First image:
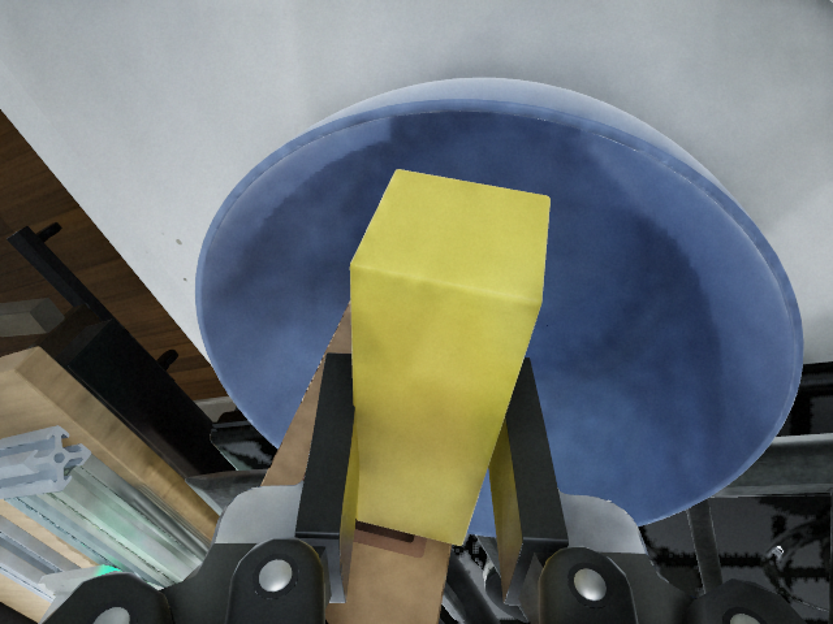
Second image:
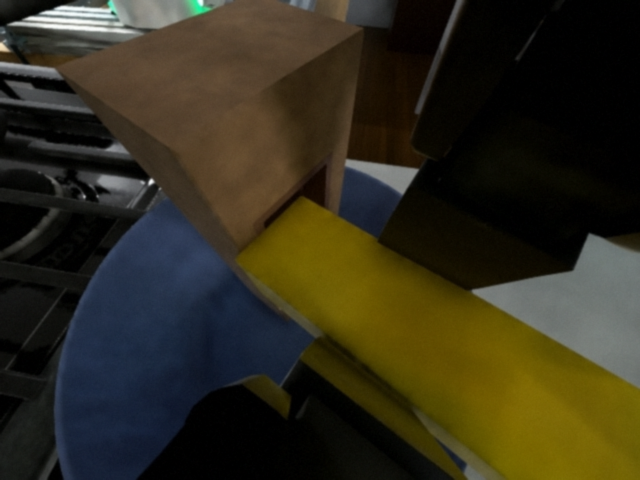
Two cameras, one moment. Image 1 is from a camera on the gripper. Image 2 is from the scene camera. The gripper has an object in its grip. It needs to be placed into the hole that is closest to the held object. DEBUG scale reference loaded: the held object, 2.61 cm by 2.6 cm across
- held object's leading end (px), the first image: (419, 484)
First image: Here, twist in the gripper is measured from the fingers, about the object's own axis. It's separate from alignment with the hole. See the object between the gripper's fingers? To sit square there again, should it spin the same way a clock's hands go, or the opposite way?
It should spin the opposite way to a clock's hands, by 12°.
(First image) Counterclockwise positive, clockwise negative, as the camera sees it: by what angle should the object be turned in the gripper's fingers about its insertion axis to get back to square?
12°
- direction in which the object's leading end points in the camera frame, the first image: [-0.07, 0.70, 0.71]
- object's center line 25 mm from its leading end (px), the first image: (428, 430)
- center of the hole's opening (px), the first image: (371, 478)
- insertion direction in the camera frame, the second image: [-0.79, -0.54, 0.28]
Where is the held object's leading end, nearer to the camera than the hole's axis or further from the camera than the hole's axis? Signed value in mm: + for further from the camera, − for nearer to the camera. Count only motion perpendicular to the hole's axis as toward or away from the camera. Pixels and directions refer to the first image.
-1.2
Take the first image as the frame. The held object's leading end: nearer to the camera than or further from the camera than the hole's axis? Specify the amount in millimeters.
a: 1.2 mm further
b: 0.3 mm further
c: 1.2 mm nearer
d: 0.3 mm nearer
c
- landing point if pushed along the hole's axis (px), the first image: (419, 487)
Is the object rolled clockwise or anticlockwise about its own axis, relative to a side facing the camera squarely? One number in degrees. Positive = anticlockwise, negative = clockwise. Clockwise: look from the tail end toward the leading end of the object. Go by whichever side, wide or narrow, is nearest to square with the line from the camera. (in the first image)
-4
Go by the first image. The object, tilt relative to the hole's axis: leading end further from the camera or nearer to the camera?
further
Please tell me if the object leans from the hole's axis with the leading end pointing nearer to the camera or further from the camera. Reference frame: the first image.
further
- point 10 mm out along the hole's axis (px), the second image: (324, 234)
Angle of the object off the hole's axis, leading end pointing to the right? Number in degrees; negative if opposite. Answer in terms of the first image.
0
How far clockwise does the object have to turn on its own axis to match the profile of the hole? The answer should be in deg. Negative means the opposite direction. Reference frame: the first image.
0
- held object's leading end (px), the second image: (279, 247)
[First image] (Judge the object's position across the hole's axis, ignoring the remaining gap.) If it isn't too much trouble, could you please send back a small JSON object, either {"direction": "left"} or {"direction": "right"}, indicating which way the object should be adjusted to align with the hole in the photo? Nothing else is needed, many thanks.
{"direction": "left"}
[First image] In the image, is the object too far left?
No
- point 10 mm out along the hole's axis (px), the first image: (372, 456)
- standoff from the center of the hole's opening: 1.5 mm
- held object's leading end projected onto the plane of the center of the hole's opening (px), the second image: (275, 244)
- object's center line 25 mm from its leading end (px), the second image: (344, 293)
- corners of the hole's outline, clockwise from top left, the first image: (336, 423), (434, 446), (412, 543), (299, 515)
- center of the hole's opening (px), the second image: (300, 218)
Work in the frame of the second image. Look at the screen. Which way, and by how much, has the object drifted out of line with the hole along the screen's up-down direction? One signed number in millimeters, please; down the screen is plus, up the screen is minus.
+11.8 mm
